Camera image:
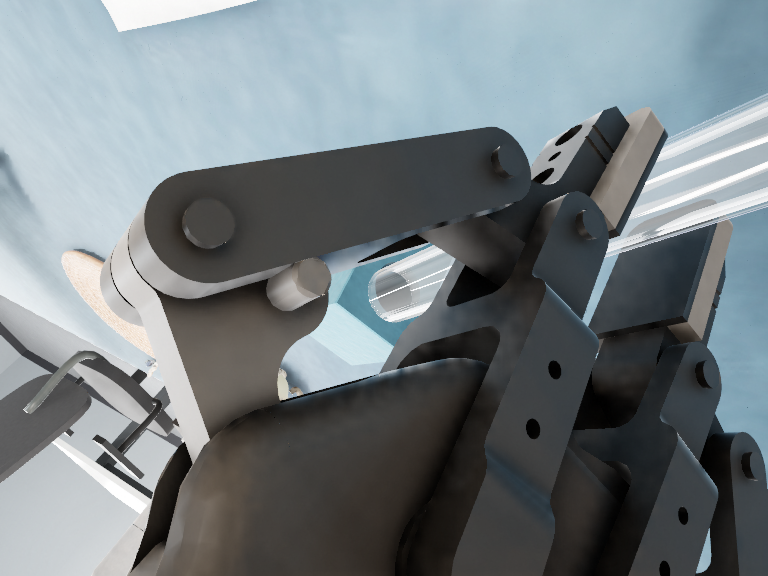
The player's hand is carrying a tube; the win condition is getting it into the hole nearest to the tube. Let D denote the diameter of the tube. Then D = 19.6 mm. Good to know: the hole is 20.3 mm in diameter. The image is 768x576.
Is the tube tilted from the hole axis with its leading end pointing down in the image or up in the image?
down
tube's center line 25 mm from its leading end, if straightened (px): [437, 283]
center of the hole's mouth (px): [398, 289]

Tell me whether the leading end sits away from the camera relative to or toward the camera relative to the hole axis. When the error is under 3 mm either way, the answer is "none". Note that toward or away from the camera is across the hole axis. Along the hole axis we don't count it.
toward

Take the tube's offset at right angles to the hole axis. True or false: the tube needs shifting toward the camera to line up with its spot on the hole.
False
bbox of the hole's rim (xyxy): [375, 261, 419, 317]
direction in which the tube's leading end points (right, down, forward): [-0.55, 0.22, 0.81]

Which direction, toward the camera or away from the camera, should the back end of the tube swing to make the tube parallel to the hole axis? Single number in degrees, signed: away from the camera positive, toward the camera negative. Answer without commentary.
1.6

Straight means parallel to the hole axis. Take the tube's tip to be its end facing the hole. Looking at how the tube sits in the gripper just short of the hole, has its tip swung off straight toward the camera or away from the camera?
Its tip has swung 1.6° away from the camera.
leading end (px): [391, 295]
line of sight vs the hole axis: 38.7°
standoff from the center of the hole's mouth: 2.0 mm
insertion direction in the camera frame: [-0.59, 0.16, 0.79]
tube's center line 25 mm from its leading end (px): [434, 278]
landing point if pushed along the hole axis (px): [387, 296]
